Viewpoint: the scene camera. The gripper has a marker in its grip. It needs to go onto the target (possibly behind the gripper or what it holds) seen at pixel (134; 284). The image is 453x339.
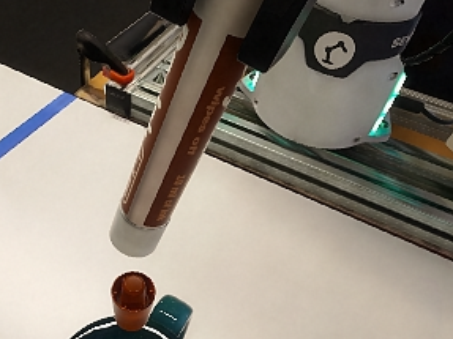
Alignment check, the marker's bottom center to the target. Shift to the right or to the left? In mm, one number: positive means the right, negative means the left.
1.6

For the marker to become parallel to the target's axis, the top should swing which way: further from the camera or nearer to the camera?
Nearer

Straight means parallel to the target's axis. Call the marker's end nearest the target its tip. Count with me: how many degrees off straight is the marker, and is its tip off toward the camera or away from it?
4 degrees, toward the camera.

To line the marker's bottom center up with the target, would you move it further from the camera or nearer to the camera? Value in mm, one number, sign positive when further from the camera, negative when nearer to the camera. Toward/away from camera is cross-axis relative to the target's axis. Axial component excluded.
-6.6

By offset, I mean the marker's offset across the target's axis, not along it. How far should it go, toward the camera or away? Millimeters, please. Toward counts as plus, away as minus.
+6.6 mm

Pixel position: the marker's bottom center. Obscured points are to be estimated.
x=133, y=237

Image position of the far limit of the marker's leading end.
x=134, y=218

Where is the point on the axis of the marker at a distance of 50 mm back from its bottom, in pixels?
x=180, y=128

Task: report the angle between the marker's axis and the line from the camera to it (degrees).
40 degrees

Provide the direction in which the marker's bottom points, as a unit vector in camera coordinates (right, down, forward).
[-0.29, 0.65, 0.70]

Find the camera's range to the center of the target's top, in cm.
16.3 cm

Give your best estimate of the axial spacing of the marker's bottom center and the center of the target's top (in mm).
22.0 mm

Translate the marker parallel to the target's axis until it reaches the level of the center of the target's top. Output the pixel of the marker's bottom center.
x=131, y=268

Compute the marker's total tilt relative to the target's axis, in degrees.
13 degrees
